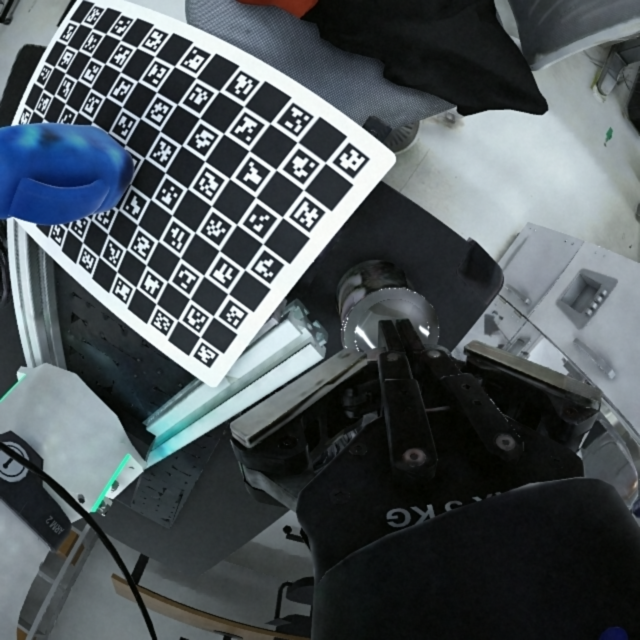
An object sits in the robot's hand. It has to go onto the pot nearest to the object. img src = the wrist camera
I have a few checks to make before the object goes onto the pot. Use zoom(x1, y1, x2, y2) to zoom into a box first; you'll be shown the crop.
zoom(300, 220, 490, 410)
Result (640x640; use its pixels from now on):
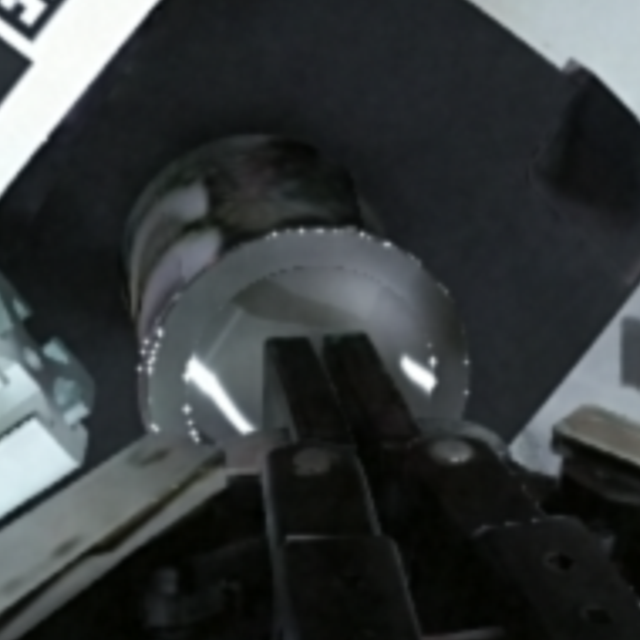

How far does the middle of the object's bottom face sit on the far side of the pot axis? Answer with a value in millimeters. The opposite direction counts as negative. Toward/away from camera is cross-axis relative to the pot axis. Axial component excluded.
-6.5

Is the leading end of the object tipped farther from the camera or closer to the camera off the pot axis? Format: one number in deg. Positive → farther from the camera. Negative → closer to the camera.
4

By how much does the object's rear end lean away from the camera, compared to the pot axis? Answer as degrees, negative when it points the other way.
-4
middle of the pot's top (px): [287, 387]
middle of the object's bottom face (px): [309, 384]
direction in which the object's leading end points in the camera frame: [0.08, -0.34, 0.94]
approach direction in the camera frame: [0.08, -0.41, 0.91]
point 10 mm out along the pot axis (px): [293, 413]
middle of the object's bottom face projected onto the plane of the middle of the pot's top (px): [300, 351]
